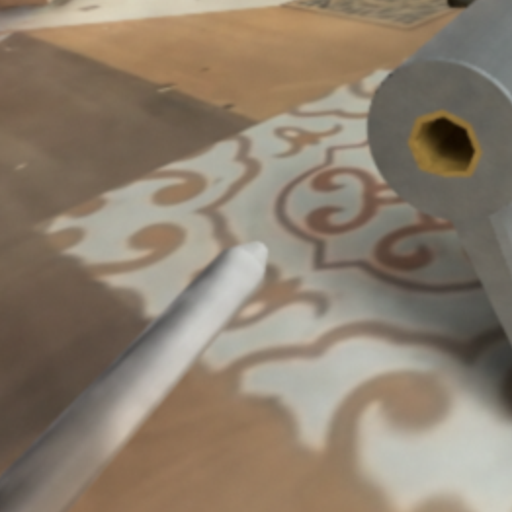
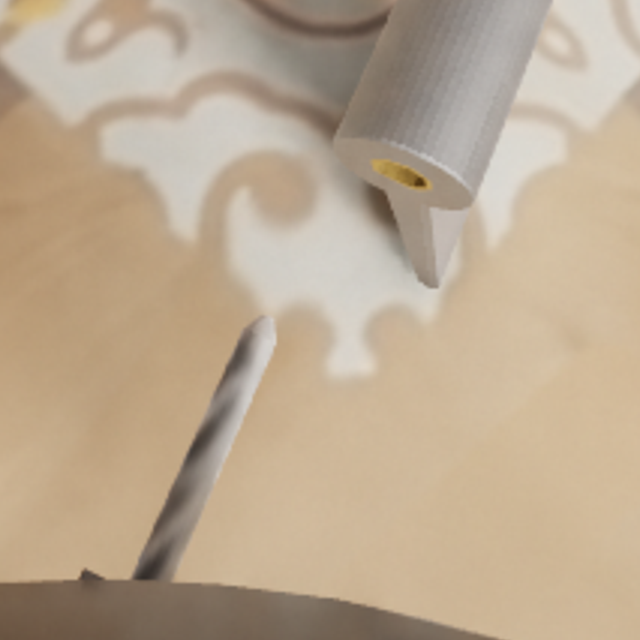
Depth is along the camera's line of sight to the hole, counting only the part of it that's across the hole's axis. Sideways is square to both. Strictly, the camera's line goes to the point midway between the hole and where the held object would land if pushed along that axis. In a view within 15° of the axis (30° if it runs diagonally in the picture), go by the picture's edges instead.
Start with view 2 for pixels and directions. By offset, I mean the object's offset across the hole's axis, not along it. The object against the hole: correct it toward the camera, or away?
away
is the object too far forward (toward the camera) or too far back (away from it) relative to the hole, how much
too far forward, 2 mm
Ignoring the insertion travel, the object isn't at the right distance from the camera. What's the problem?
It's too close to the camera.
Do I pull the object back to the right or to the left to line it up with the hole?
right
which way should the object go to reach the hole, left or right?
right
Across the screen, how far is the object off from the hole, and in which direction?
10 mm to the left
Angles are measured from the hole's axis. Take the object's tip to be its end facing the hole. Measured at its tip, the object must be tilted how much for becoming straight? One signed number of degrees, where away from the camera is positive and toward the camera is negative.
+3°
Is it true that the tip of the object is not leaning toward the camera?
No
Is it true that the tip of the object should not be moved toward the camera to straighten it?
Yes
